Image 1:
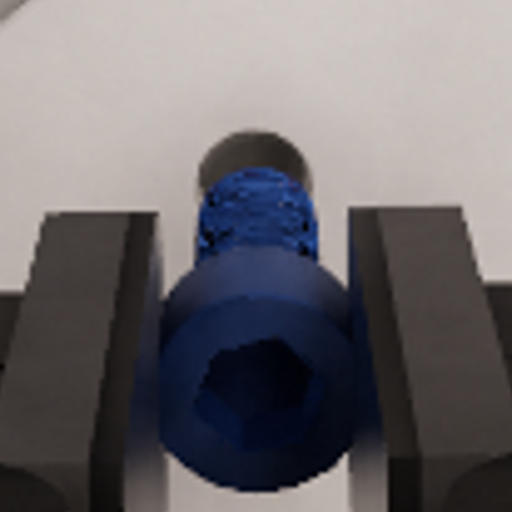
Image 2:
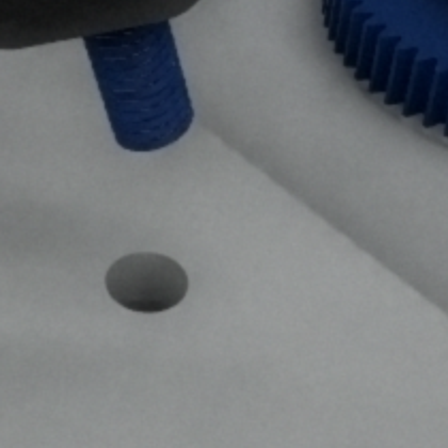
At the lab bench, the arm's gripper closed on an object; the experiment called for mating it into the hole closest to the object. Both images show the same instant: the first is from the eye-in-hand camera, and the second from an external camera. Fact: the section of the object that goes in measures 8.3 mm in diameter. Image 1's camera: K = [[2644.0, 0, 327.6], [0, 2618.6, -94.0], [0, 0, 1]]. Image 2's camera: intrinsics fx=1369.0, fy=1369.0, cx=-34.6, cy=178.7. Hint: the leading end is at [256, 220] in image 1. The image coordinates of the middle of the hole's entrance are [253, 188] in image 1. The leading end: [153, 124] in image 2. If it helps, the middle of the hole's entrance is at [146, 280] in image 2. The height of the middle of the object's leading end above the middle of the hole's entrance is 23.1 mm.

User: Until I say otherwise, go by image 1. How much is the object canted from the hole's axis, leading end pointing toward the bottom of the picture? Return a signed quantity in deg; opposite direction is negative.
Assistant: -16
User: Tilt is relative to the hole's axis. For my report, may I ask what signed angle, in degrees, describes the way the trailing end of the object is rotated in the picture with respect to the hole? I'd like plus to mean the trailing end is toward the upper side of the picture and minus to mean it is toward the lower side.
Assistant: -16°
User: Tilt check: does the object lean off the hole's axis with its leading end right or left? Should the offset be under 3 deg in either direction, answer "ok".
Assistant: ok
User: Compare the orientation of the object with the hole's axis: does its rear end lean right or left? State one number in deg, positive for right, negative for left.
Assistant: -1
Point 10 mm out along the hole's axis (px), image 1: [254, 200]
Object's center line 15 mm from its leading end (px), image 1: [254, 307]
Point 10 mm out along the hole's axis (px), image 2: [150, 217]
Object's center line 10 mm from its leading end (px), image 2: [129, 45]
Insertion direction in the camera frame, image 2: [0.05, 0.73, 0.69]
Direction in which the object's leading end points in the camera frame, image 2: [0.32, 0.72, 0.61]
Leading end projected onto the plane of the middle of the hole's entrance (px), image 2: [144, 280]
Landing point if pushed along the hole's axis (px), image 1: [253, 190]
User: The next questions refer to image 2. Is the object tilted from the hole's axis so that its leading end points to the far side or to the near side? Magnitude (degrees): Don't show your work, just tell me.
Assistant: 1 deg to the near side
